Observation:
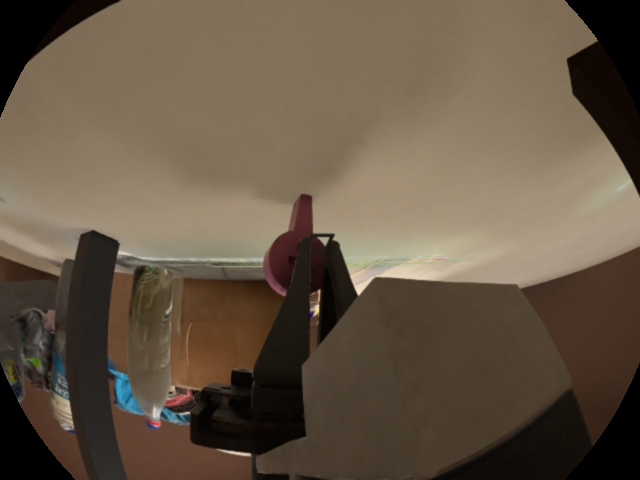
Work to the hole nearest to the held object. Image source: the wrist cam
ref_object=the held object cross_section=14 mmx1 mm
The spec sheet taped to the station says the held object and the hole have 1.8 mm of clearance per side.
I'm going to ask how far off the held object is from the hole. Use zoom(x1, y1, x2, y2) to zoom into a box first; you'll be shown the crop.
zoom(250, 210, 350, 310)
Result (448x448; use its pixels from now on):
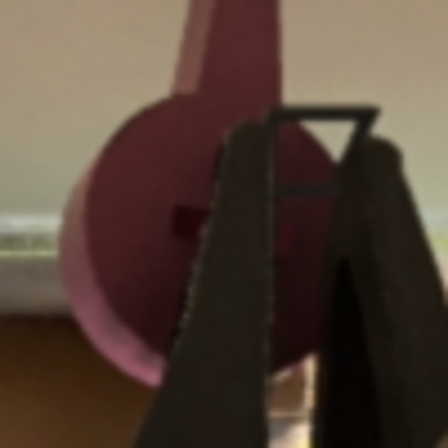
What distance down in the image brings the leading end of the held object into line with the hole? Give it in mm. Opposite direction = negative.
3
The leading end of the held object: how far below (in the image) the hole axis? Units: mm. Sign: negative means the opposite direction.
-3
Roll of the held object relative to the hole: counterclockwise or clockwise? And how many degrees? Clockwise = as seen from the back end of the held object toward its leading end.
8° counterclockwise
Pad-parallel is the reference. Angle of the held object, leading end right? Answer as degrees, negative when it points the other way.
0
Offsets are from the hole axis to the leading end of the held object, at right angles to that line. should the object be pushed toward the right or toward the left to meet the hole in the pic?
toward the left
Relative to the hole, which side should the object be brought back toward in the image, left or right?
Left
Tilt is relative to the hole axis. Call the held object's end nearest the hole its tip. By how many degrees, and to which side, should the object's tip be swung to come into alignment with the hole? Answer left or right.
11 degrees, left
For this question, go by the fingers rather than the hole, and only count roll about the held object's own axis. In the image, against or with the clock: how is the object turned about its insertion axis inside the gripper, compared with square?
against the clock
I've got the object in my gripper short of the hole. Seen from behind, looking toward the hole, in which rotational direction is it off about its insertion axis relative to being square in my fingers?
Counter-clockwise
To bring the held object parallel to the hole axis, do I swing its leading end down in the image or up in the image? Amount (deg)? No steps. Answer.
15° up
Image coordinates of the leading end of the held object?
[290, 193]
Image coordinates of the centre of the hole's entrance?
[231, 230]
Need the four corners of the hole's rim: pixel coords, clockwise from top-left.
[173, 203], [289, 225], [287, 255], [170, 234]
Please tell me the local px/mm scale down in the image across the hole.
6.9
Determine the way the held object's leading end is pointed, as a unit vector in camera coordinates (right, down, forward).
[-0.23, 0.57, 0.79]
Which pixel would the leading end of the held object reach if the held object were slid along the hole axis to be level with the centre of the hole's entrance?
[258, 214]
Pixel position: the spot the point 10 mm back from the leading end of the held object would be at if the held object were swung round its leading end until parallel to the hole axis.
[323, 171]
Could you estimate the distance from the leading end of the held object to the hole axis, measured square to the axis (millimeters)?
5
